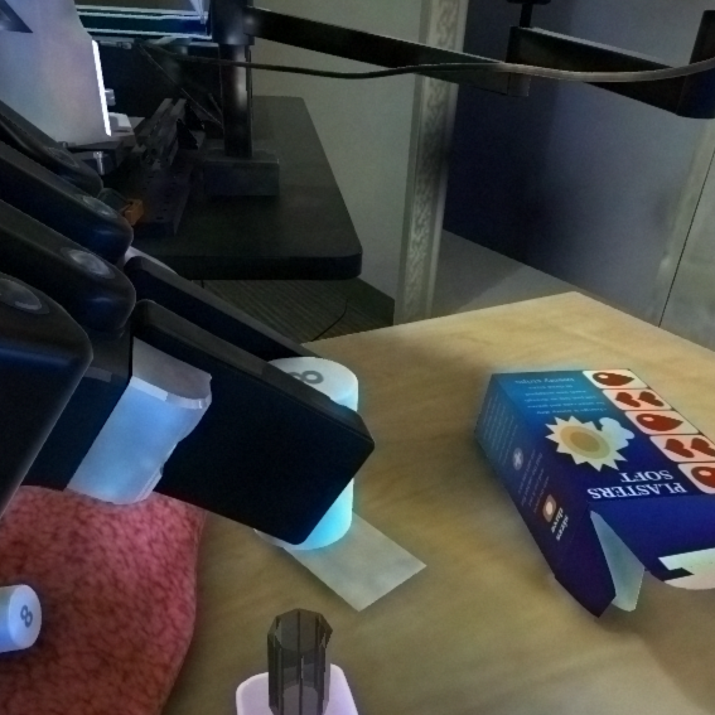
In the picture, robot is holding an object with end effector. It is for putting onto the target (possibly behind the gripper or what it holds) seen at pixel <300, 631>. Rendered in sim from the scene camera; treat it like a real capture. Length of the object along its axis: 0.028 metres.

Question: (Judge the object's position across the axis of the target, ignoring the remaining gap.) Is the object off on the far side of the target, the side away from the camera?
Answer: No
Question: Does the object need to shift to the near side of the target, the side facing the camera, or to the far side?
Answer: far
